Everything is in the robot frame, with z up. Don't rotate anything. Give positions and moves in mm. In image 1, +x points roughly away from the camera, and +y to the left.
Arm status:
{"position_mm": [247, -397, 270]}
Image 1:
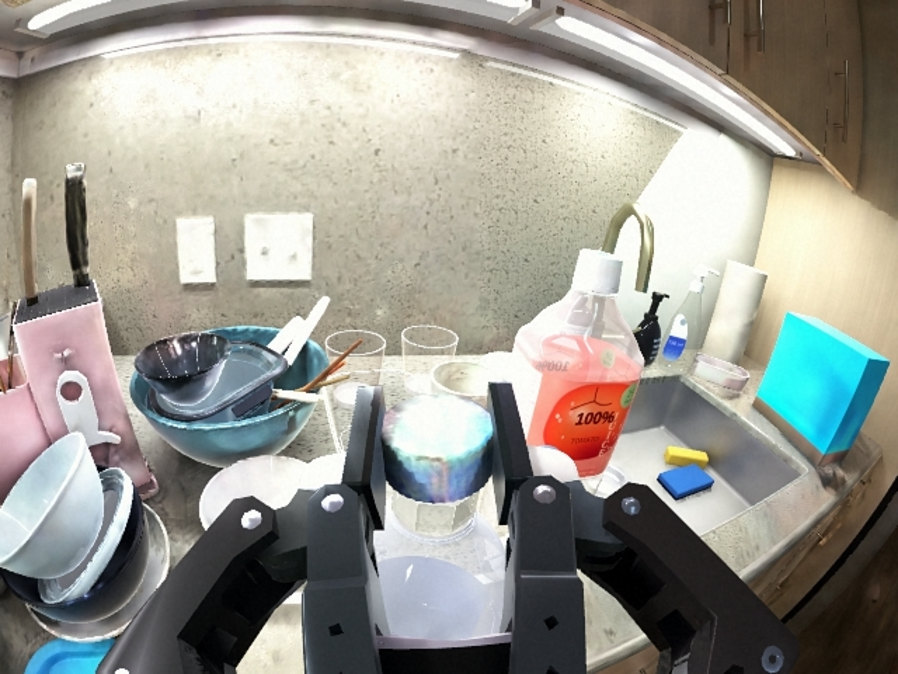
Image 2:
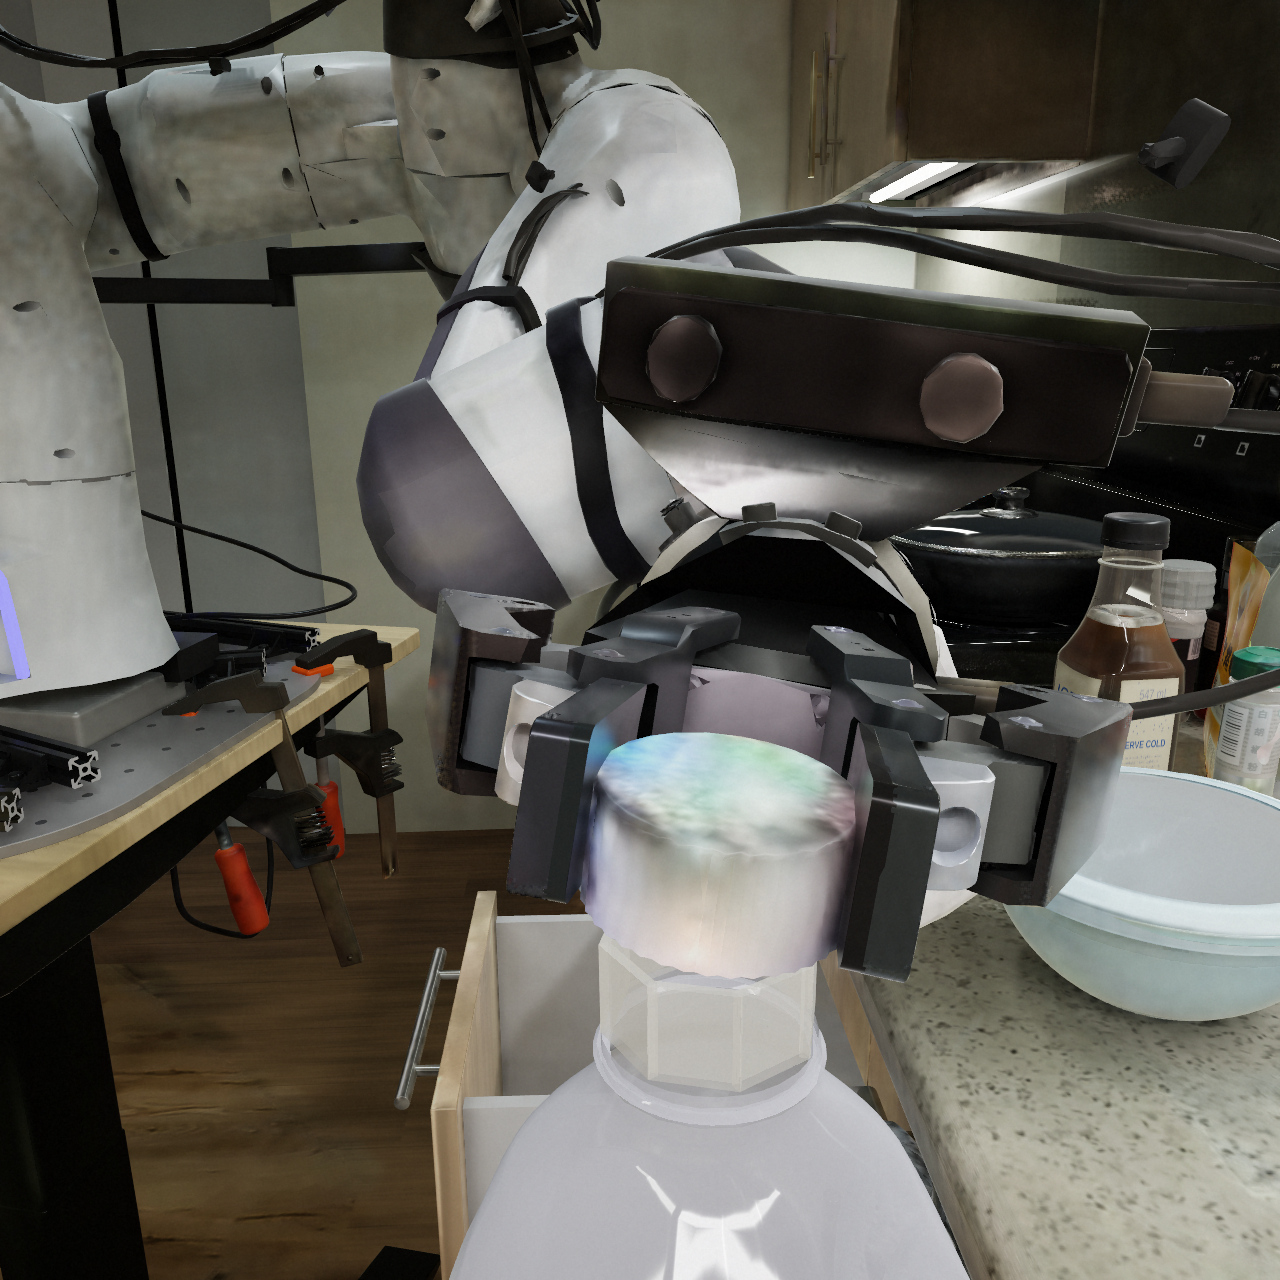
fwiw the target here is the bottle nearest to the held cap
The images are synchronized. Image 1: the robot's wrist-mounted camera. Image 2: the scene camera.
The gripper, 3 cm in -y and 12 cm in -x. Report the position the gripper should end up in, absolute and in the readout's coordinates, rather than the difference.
[127, -427, 270]
